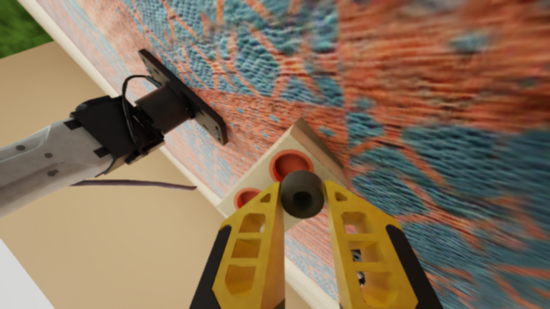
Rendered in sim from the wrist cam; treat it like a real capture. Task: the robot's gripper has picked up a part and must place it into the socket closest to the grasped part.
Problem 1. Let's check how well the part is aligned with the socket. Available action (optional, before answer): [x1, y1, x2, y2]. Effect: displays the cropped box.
[250, 130, 360, 240]
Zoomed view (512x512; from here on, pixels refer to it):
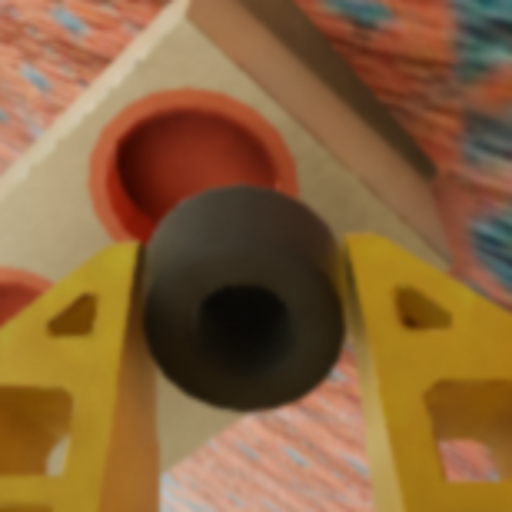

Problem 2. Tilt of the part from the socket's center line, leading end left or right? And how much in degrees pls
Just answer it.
3 deg left

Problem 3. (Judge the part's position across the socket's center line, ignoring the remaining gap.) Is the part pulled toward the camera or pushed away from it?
pulled

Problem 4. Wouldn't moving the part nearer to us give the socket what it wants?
No
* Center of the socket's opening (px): [190, 186]
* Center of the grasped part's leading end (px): [242, 271]
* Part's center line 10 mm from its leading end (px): [242, 314]
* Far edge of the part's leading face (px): [227, 354]
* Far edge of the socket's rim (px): [179, 261]
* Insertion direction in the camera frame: [0.18, -0.37, 0.91]
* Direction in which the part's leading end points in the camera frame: [0.13, -0.34, 0.93]
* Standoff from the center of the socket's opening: 23.9 mm
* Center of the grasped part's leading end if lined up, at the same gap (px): [171, 268]
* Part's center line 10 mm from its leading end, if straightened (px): [238, 316]
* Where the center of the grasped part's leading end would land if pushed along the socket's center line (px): [251, 188]
